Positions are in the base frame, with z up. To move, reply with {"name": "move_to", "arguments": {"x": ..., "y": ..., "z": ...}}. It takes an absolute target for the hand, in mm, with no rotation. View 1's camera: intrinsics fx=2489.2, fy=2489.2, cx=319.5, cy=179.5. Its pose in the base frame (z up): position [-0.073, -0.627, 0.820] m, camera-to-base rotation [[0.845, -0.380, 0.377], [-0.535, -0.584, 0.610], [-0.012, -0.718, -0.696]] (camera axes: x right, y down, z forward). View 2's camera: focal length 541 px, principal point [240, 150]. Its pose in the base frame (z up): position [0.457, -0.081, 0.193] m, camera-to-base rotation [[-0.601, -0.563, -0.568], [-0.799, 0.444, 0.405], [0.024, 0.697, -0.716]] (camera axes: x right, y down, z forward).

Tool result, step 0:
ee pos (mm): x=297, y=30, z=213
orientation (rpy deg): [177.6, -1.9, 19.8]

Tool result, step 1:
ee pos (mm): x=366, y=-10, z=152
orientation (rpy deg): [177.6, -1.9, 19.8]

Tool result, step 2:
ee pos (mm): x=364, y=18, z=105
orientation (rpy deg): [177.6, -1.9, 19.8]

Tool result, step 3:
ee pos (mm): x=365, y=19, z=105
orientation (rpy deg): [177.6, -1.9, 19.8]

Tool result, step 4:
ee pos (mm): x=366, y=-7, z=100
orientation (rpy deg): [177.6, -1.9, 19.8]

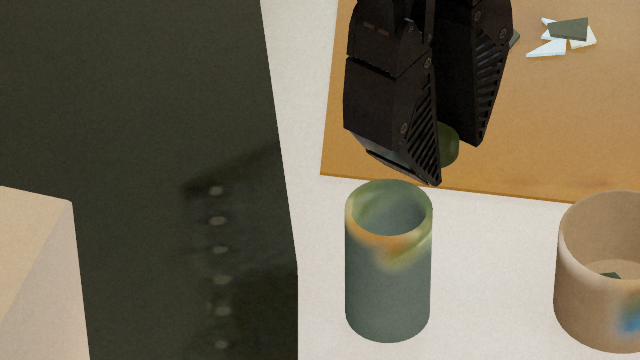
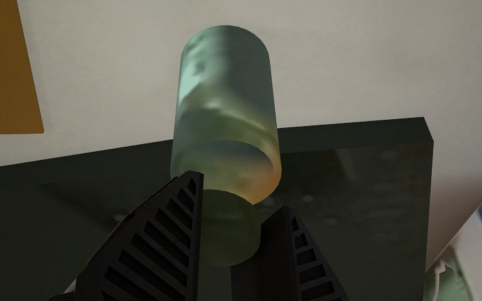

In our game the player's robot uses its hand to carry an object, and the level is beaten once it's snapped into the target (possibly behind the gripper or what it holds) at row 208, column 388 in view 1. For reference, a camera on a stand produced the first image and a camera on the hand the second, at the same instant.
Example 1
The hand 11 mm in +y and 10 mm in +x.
{"name": "move_to", "arguments": {"x": 376, "y": 4, "z": 100}}
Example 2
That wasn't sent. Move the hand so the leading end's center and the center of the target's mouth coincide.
{"name": "move_to", "arguments": {"x": 351, "y": 0, "z": 68}}
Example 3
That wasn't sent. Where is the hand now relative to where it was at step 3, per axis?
x=1, y=-26, z=-5
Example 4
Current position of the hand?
x=366, y=-7, z=100
